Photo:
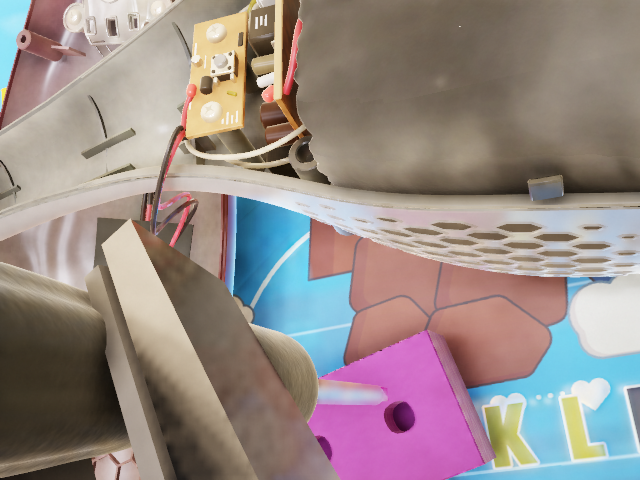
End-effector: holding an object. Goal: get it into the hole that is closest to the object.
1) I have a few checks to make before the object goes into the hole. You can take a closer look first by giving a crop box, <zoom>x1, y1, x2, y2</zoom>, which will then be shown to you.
<zoom>340, 330, 480, 470</zoom>
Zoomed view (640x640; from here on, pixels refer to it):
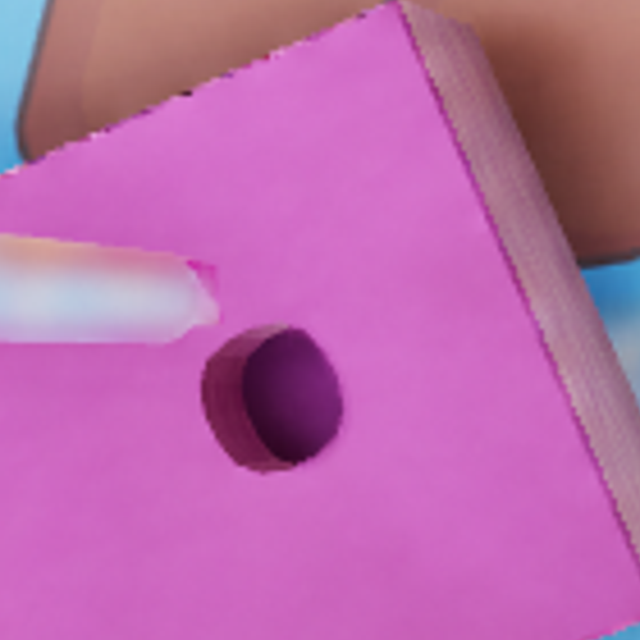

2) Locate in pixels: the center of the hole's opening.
(271, 397)

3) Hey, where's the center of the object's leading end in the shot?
(209, 300)

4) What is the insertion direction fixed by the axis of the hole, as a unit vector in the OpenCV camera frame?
[0.34, 0.19, 0.92]

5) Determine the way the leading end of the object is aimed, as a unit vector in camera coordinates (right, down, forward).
[0.34, 0.21, 0.92]

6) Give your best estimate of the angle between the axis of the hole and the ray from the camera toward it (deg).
14°

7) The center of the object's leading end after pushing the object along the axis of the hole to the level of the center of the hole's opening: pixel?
(318, 300)

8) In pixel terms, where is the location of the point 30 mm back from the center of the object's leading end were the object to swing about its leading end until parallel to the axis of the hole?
(44, 300)

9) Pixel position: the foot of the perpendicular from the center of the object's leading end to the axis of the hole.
(155, 410)

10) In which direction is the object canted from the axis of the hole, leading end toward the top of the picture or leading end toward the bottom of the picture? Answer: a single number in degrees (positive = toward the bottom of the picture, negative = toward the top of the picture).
1

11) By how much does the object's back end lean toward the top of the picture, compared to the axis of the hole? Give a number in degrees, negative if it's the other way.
1

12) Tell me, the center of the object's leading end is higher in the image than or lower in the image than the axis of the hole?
Higher

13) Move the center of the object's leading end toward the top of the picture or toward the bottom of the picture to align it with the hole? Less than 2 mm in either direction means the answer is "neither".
Down
